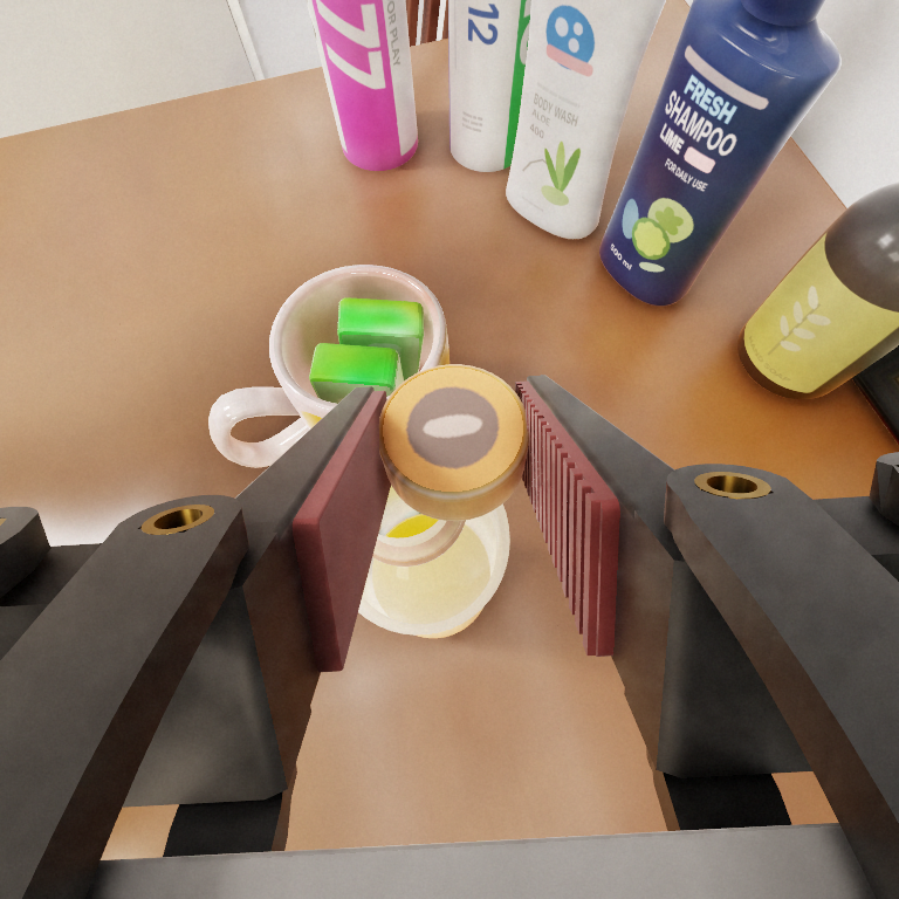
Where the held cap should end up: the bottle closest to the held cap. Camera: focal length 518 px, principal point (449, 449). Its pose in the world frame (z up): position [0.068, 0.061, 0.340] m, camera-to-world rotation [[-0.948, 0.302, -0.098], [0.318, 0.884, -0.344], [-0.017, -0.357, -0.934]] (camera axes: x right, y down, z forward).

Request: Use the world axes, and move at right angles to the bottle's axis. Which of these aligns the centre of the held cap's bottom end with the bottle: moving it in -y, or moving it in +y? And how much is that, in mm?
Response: 1.0 mm -y
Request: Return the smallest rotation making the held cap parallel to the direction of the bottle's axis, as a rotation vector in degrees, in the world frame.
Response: [-5, 0, 0]
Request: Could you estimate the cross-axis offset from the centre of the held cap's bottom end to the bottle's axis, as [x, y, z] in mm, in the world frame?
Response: [14.5, -1.0, 0.0]
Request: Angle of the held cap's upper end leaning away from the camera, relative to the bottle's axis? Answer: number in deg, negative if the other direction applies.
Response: 5
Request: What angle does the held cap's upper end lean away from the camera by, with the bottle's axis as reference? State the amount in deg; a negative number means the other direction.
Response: 5
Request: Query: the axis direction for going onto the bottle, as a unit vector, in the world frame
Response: [0.00, 0.00, -1.00]
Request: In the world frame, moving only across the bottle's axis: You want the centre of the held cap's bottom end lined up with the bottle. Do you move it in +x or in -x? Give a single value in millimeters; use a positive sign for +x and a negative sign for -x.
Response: 14.5
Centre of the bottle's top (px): (404, 499)
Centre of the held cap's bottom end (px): (454, 453)
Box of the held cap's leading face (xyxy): [385, 393, 525, 521]
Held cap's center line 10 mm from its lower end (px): (453, 434)
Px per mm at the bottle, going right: 3.6
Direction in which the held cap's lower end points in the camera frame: [0.04, 0.43, 0.90]
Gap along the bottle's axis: 25.8 mm
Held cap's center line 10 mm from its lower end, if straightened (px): (454, 437)
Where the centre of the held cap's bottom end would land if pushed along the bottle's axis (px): (455, 486)
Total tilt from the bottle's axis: 5°
